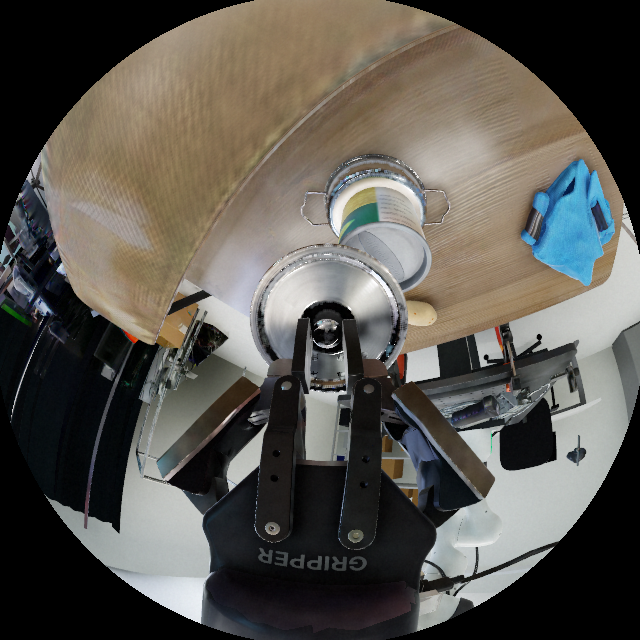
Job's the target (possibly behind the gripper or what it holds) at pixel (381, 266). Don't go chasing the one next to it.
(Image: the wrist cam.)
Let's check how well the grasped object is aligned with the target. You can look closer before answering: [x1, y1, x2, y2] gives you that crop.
[200, 130, 540, 470]
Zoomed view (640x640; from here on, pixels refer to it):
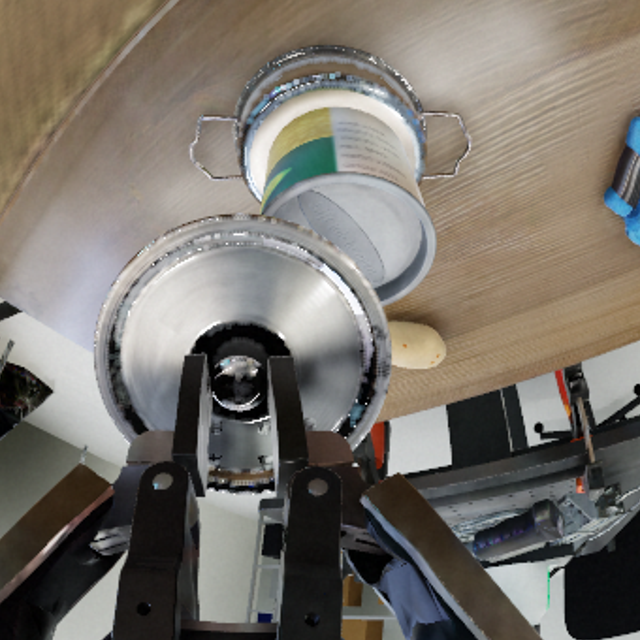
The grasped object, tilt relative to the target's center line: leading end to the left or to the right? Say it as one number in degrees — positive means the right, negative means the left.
-5
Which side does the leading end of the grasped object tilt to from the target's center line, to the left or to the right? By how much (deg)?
5° left
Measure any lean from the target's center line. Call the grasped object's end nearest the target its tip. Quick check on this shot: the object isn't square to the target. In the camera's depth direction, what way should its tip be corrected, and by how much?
Toward the camera, 36°
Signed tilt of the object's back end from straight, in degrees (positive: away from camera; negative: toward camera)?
-36°
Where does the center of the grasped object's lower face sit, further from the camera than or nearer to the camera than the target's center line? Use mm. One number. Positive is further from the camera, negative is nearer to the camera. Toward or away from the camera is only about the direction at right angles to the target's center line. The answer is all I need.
+13.3
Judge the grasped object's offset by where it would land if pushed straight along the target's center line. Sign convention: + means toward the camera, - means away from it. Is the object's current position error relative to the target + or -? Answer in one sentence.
The error is -.
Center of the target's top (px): (341, 257)
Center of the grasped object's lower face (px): (241, 368)
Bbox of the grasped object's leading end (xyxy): [117, 237, 368, 474]
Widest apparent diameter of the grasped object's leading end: 252 px
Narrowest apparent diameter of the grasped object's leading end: 234 px
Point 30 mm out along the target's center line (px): (344, 323)
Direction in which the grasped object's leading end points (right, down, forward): [0.08, -0.35, 0.93]
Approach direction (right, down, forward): [0.14, -0.83, 0.54]
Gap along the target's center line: 40.9 mm
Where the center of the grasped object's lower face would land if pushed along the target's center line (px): (254, 278)
